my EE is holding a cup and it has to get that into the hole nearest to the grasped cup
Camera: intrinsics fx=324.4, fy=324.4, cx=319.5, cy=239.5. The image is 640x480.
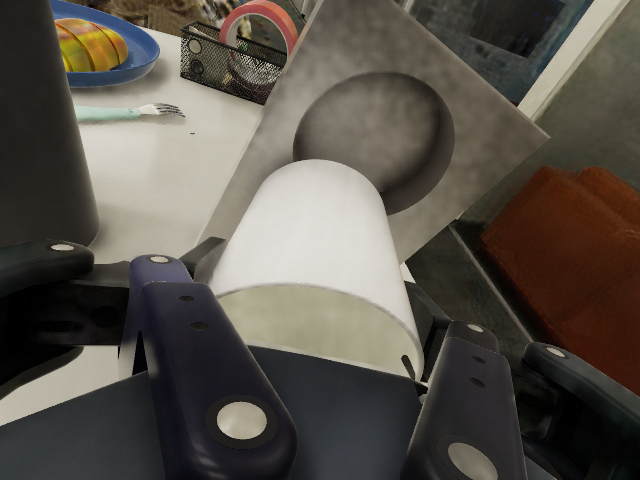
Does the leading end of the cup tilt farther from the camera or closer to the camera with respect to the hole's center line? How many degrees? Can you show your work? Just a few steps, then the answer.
Leading end at (318, 220)
50 mm back along its center line: (308, 295)
If it were straight, that would be at (318, 304)
The difference has a component of 9.0 px closer to the camera
At about 1.63 px/mm, that's 9.0 / 1.63 = 5.5 mm
Its rear end leans asin(5.5 / 50) = 6° that way, so its leading end points farther from the camera
Answer: farther, 6°
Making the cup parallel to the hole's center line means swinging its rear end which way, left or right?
right
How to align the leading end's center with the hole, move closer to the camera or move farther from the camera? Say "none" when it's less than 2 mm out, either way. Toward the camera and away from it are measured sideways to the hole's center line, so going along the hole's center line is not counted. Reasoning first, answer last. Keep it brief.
Leading end at (318, 220), hole at (372, 157)
Gap along the axis ≈ 6.3 mm
Pushed straight in, it lands at (318, 213)
Its miss has a component of 49.0 px farther from the camera
Scale that way ≈ 1.76 px/mm
Offset = 49.0 / 1.76 = 27.8 mm
Answer: closer
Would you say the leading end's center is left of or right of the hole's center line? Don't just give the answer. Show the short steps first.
Leading end at (318, 220), hole at (372, 157)
Gap along the axis ≈ 6.3 mm
Pushed straight in, it lands at (318, 213)
Its miss has a component of 59.0 px left
Scale that way ≈ 2.1 px/mm
Offset = 59.0 / 2.1 = 28.1 mm
Answer: left
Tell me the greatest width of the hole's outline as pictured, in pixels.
166 px
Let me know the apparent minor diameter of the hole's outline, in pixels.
143 px
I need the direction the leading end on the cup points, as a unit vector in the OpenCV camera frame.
[0.07, -0.60, 0.79]
